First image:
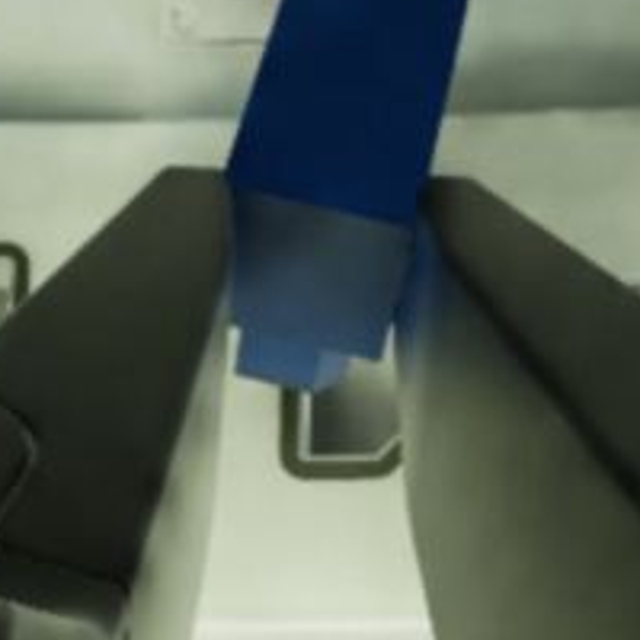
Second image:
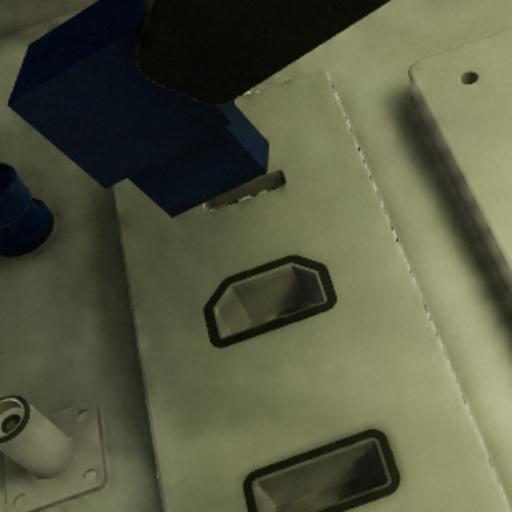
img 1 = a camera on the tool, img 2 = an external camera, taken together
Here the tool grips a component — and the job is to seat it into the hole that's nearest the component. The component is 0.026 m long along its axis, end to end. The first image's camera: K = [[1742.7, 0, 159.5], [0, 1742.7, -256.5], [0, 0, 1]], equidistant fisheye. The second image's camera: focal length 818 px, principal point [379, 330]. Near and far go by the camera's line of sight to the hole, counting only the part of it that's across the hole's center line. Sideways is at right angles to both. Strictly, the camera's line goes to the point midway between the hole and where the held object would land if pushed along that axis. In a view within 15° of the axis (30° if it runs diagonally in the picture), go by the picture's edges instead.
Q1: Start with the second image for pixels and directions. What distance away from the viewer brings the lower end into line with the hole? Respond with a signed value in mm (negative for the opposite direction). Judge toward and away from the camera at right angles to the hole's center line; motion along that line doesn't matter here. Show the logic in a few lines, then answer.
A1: The second image: lower end at [220, 176], hole at [267, 296]
The first image: lower end at [313, 296], hole at [360, 357]
Let g be the gap along the axis, d the offset away from the second image's camera, and s the offset to the right in the second image
s ≈ 1.9 mm
In the second image it looks 18.0 mm out along the axis: 0.63 g + 0.78 d - 0.01 s = 18.0
In the first image it looks -3.3 mm across the axis (right is positive): 0.99 d + 0.11 s = -3.3
Solving: g = 33.0 mm, d = -3.5 mm
So: +3.5

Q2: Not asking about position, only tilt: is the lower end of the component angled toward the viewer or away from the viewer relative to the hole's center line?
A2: Toward

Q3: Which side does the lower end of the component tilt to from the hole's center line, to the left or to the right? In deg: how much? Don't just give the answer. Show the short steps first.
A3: Lower end at [220, 176]
20 mm back along its center line: [118, 73]
If it were straight, that would be at [165, 61]
The difference has a component of 47.6 px to the left
At about 8.26 px/mm, that's 47.6 / 8.26 = 5.8 mm
Its top leans asin(5.8 / 20) = 17° that way, so its lower end points to the right
So: Right, 17°
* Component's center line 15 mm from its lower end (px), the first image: [335, 180]
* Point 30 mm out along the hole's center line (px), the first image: [356, 275]
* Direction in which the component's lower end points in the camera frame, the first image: [-0.03, 0.77, 0.64]
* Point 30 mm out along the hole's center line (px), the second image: [208, 180]
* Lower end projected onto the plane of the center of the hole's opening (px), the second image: [283, 305]
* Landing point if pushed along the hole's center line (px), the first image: [325, 382]

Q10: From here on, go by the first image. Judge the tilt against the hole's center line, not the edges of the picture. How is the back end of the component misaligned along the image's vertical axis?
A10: Tilted up
